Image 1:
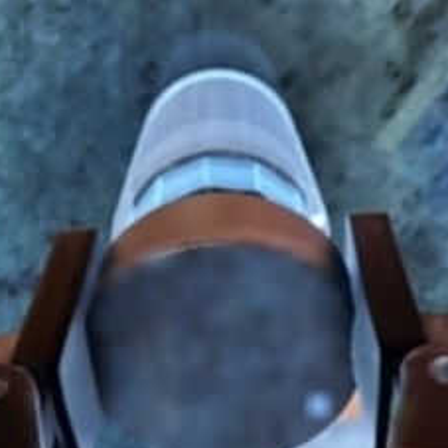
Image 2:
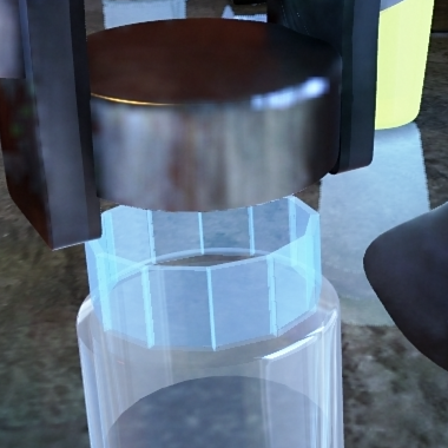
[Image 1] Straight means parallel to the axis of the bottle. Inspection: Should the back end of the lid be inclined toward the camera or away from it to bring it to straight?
The back end should be inclined 8° toward the camera.
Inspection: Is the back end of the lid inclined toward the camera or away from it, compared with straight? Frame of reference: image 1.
The back end is inclined 8° away from the camera.
